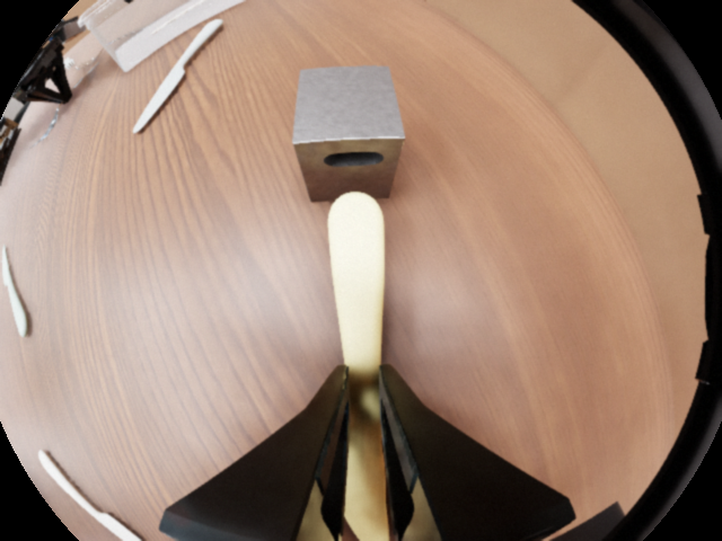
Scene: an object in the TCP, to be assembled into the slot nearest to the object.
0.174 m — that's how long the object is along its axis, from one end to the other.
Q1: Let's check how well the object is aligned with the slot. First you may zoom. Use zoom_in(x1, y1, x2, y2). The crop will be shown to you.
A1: zoom_in(220, 130, 530, 440)
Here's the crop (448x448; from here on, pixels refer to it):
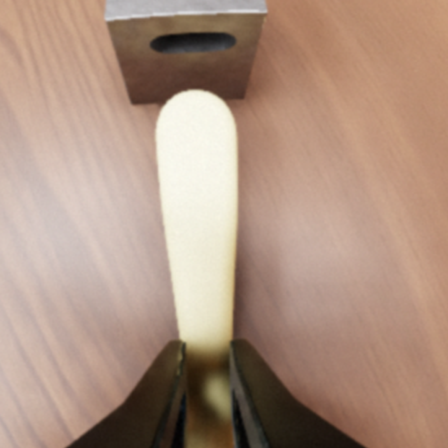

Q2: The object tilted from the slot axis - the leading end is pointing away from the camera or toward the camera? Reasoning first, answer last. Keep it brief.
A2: If it were straight, the object would be seen about 61° from end-on
It's seen about 64° from end-on
Its rear end leans 64 - 61 = 3° away from the camera, so its leading end points toward the camera
Answer: toward

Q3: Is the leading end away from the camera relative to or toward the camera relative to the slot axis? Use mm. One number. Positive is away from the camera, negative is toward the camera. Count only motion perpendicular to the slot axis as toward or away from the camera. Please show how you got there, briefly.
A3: Leading end at x=193, y=91, slot at x=193, y=42
Gap along the axis ≈ 8.2 mm
Pushed straight in, it lands at x=192, y=68
Its miss has a component of 25.1 px away from the camera
Scale that way ≈ 1.95 px/mm
Offset = 25.1 / 1.95 = 12.9 mm
Answer: 12.9

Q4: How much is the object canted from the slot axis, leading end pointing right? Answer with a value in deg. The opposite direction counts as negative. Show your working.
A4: Leading end at x=193, y=91
50 mm back along its center line: x=203, y=268
If it were straight, that would be at x=205, y=268
The difference has a component of 2.3 px left
At about 3.88 px/mm, that's 2.3 / 3.88 = 0.6 mm
Its rear end leans asin(0.6 / 50) = 1° that way, so its leading end points right
Answer: 1

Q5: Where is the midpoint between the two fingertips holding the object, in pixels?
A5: x=207, y=358

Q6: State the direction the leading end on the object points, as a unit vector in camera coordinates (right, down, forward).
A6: [-0.06, -0.98, 0.16]
